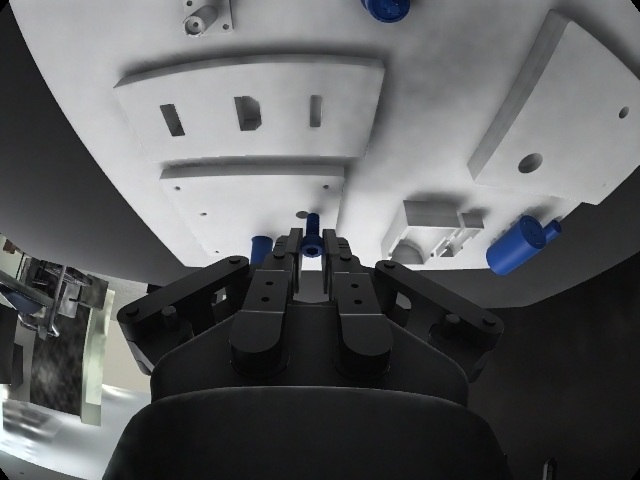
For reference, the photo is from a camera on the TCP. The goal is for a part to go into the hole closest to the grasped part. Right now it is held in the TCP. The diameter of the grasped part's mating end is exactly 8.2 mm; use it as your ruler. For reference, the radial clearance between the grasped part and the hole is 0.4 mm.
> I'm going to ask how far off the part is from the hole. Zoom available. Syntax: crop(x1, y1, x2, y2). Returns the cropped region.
crop(260, 190, 360, 290)
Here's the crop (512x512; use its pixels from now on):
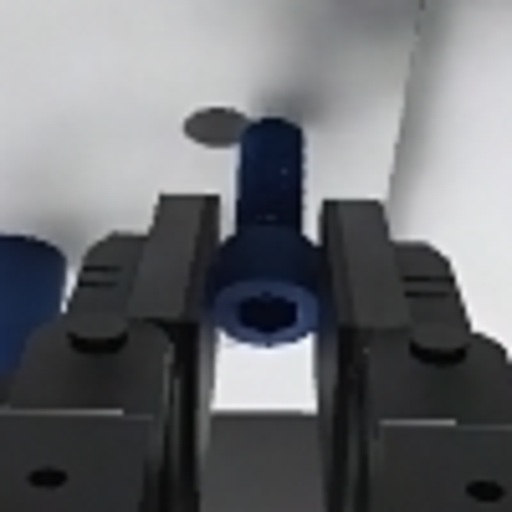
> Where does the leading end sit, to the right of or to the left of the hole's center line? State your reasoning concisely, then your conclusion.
Leading end at (272, 138), hole at (218, 128)
Gap along the axis ≈ 2.4 mm
Pushed straight in, it lands at (272, 122)
Its miss has a component of 53.2 px to the right
Scale that way ≈ 7.84 px/mm
Offset = 53.2 / 7.84 = 6.8 mm
Answer: right
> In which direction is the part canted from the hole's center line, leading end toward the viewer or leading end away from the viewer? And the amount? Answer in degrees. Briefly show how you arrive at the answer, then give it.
Leading end at (272, 138)
20 mm back along its center line: (268, 258)
If it were straight, that would be at (271, 279)
The difference has a component of 17.4 px toward the viewer
At about 3.9 px/mm, that's 17.4 / 3.9 = 4.5 mm
Its rear end leans asin(4.5 / 20) = 13° that way, so its leading end points away from the viewer
Answer: away, 13°
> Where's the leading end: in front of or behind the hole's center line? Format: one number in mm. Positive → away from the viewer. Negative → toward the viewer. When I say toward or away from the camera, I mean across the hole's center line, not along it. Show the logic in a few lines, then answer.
Leading end at (272, 138), hole at (218, 128)
Gap along the axis ≈ 2.4 mm
Pushed straight in, it lands at (272, 122)
Its miss has a component of 7.5 px toward the viewer
Scale that way ≈ 4.29 px/mm
Offset = 7.5 / 4.29 = 1.7 mm
Answer: -1.7
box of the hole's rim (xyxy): [183, 108, 254, 147]
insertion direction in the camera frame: [-0.01, -0.88, 0.47]
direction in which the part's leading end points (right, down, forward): [0.00, -0.76, 0.65]
